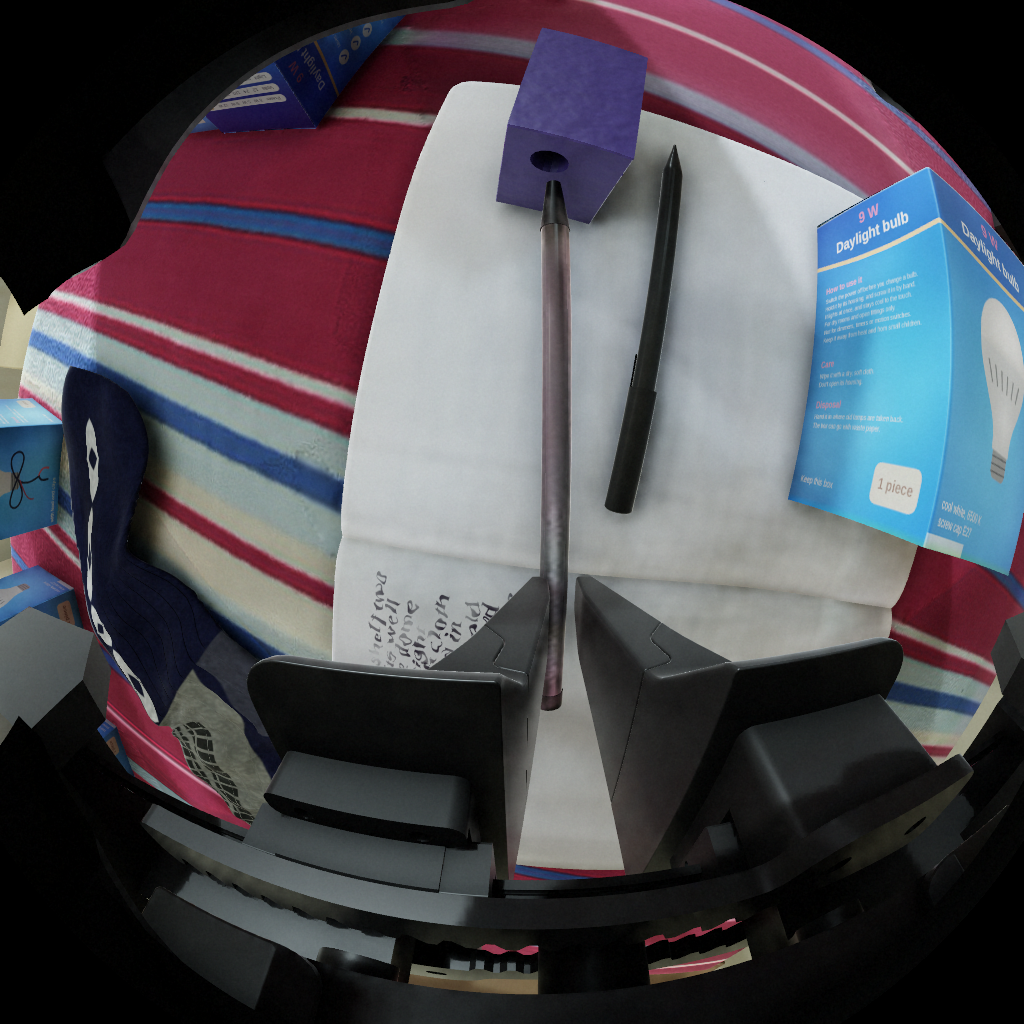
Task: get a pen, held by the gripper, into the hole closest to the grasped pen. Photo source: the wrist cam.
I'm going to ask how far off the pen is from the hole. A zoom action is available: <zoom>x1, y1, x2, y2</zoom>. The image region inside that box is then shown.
<zoom>450, 120, 630, 300</zoom>
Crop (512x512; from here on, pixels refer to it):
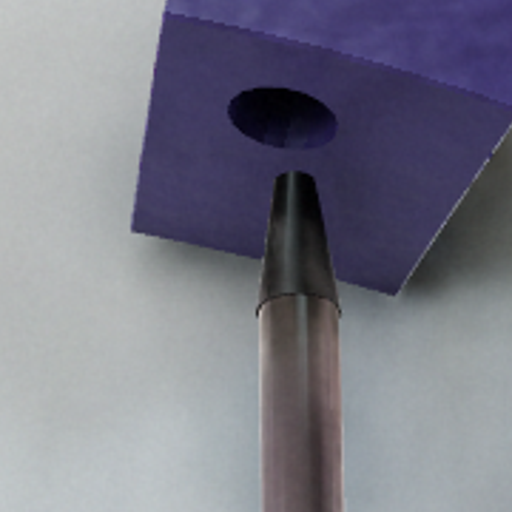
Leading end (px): (294, 174)
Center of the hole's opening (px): (282, 119)
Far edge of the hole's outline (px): (276, 147)
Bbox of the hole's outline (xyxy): [227, 86, 338, 149]
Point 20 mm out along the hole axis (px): (242, 281)
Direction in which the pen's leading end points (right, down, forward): [0.01, -0.99, -0.16]
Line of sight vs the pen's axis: 54°
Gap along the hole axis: 3.0 mm
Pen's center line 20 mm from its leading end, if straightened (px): (256, 337)
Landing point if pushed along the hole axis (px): (299, 152)
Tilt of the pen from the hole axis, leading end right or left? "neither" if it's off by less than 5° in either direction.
Left
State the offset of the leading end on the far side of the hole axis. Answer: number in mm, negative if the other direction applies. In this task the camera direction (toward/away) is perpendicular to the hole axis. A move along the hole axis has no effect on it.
5.2
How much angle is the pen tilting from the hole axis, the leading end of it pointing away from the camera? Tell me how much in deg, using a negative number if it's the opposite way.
3
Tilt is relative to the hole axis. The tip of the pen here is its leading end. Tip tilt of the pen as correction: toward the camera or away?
As correction, the tip should be tilted 3° toward the camera.
